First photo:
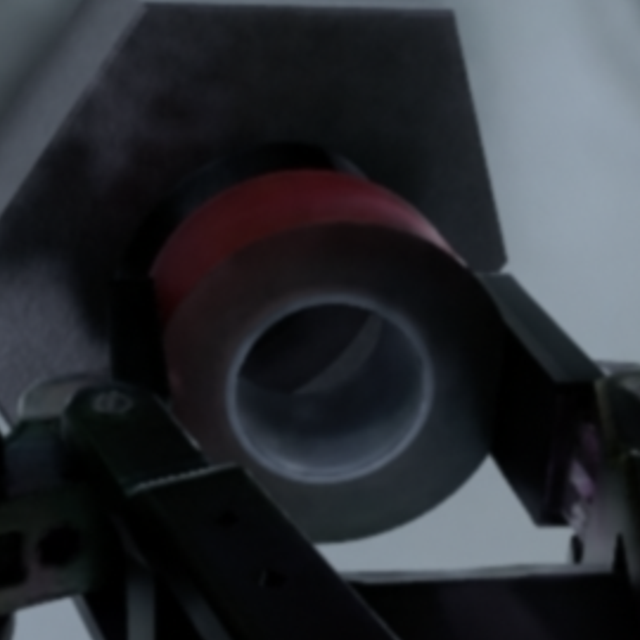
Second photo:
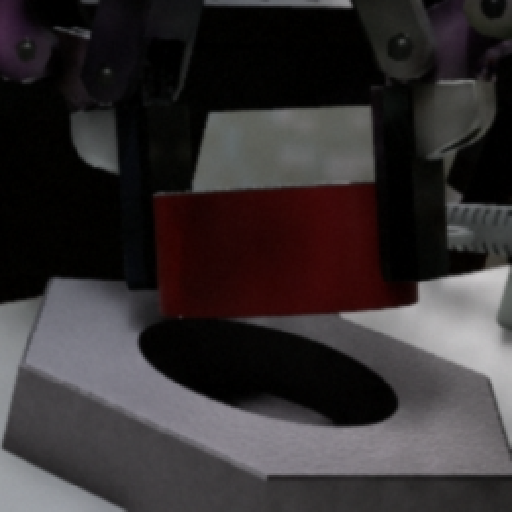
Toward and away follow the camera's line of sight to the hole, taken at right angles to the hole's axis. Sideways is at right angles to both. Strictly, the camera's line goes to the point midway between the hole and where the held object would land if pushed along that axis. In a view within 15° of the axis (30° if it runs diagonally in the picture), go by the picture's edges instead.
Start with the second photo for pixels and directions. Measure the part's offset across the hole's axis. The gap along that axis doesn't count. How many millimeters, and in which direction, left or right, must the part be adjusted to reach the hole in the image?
1 mm, left

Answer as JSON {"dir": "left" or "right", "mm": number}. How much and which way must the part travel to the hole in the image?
{"dir": "left", "mm": 1}

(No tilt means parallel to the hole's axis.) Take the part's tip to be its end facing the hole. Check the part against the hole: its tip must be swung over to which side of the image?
Left

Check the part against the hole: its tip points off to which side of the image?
Right

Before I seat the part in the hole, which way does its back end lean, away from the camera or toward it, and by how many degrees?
Away from the camera, by 14 degrees.

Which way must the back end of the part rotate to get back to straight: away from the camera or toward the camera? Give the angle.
Toward the camera, 14°

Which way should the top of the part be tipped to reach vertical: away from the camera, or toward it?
toward
